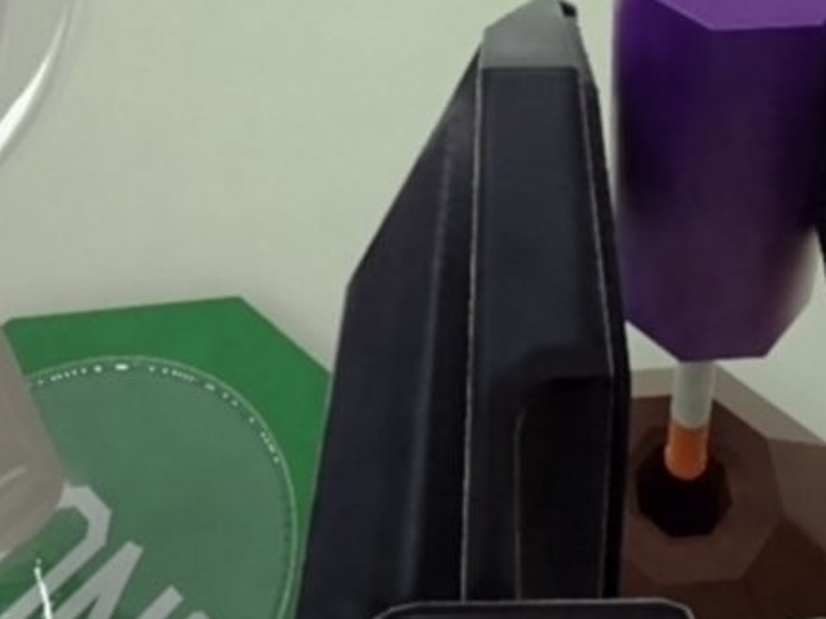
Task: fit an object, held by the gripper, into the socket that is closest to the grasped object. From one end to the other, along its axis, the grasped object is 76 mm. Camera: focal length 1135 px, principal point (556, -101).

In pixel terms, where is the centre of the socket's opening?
(683, 482)
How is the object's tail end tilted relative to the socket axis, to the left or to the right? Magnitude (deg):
0 deg
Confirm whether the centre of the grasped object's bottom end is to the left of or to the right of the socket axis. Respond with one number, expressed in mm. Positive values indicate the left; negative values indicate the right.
0.1
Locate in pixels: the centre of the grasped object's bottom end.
(684, 466)
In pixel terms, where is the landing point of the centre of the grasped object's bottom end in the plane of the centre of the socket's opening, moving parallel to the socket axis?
(680, 498)
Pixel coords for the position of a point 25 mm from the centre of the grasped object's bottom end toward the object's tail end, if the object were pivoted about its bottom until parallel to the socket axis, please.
(699, 337)
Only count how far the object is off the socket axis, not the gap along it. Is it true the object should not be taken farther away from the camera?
No
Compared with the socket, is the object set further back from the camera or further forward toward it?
Further forward
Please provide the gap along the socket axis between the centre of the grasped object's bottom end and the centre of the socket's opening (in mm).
7.1
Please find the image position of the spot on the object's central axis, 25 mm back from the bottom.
(698, 340)
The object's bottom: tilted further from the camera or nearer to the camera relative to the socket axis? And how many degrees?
1 deg further
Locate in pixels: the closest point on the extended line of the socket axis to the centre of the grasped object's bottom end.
(687, 450)
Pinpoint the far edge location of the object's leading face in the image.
(686, 448)
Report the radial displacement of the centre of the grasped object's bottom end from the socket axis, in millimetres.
1.9
